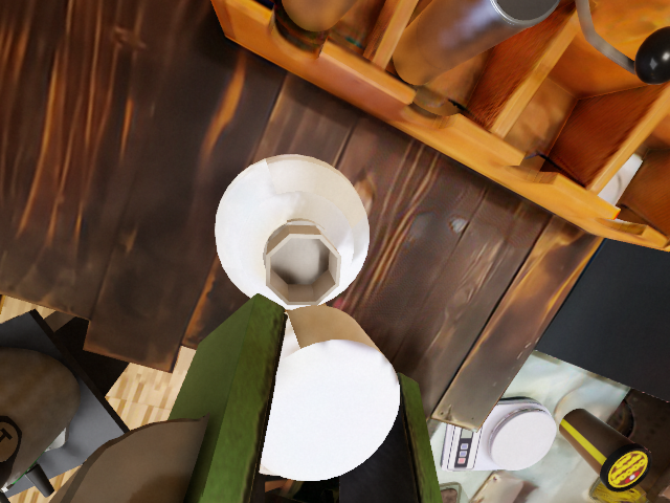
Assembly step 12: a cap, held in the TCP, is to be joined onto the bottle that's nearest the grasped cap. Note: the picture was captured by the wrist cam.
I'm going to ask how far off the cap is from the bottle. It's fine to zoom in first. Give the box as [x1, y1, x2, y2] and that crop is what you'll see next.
[190, 210, 460, 480]
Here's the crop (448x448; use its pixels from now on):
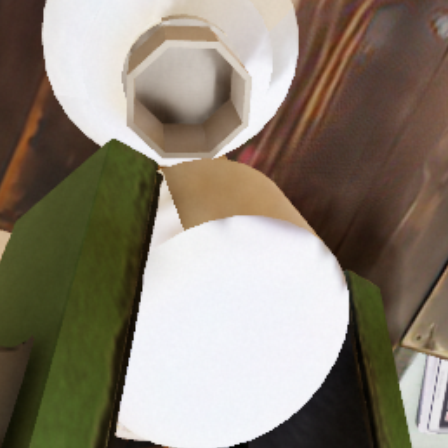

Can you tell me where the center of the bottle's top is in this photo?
[189, 101]

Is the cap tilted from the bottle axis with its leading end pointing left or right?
Left

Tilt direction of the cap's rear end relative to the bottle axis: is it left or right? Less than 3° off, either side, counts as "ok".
Right

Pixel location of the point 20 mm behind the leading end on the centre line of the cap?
[233, 345]

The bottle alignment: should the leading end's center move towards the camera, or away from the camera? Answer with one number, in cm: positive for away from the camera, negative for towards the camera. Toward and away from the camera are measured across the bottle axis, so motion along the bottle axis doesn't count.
-1.48

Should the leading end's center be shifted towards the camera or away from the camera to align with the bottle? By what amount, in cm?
Towards, 1.48 cm

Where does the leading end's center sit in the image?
[199, 256]

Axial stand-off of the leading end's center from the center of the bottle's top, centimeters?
3.14 cm

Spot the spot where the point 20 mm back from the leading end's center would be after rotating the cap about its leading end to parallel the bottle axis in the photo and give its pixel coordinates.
[215, 354]

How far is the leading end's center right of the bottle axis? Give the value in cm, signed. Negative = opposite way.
-0.38

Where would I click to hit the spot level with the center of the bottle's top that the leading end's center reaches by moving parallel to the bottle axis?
[184, 169]
